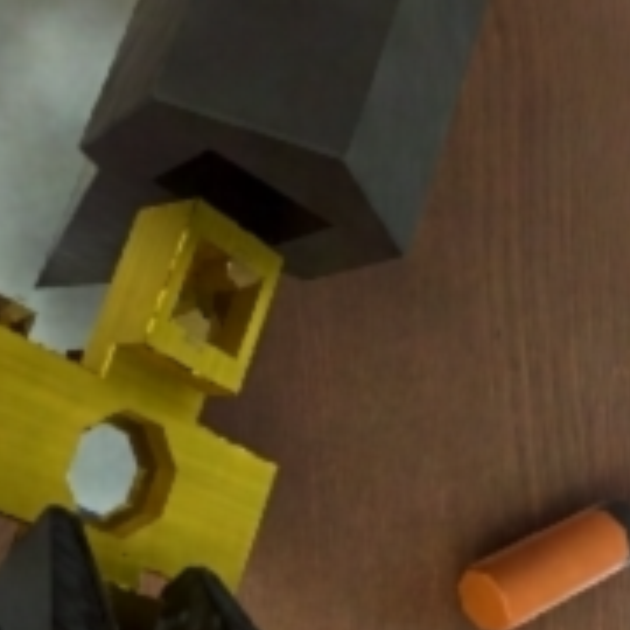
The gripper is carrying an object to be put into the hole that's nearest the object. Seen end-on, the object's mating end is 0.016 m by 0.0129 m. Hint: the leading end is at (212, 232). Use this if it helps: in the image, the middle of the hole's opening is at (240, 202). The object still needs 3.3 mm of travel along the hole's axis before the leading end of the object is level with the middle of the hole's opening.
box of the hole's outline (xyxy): [149, 148, 335, 248]
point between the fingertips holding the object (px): (114, 572)
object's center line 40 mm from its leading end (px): (108, 519)
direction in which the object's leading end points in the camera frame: [0.32, -0.92, 0.22]
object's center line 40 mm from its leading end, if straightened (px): (106, 518)
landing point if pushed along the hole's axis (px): (220, 210)
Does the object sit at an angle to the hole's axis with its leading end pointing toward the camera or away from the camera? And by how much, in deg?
toward, 1 deg
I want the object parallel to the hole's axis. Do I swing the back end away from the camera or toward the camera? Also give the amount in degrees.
toward, 1 deg
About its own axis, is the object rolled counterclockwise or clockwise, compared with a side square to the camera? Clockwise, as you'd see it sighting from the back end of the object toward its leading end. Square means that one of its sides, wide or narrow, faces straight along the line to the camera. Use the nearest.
clockwise
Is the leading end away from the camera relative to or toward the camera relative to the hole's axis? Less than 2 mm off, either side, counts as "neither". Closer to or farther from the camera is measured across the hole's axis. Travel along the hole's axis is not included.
away
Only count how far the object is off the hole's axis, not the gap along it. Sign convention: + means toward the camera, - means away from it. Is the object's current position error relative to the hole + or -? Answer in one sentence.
The error is -.
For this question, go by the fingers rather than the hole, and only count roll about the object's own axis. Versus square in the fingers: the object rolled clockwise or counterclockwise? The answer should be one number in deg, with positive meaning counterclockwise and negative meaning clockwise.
-11
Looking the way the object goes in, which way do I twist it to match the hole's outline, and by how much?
Counterclockwise, 10°
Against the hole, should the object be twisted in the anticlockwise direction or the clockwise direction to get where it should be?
anticlockwise
